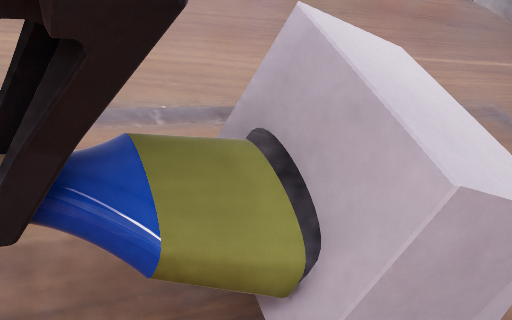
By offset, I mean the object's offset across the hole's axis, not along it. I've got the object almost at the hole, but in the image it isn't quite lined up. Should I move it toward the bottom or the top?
top
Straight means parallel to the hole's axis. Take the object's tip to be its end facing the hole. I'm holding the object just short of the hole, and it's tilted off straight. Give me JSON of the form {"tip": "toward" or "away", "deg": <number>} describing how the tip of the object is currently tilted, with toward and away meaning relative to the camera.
{"tip": "toward", "deg": 3}
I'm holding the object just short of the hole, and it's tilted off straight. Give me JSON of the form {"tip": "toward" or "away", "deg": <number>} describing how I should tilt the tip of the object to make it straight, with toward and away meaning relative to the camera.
{"tip": "away", "deg": 3}
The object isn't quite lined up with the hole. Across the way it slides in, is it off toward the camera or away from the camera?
away
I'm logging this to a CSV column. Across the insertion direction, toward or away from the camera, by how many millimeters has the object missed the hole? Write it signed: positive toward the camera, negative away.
-0.8
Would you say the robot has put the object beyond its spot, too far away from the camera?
Yes
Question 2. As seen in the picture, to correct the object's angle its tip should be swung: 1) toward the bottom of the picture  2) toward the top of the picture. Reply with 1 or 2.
1
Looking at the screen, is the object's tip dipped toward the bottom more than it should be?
No
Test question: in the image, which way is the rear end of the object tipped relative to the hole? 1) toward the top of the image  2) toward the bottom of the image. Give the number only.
2
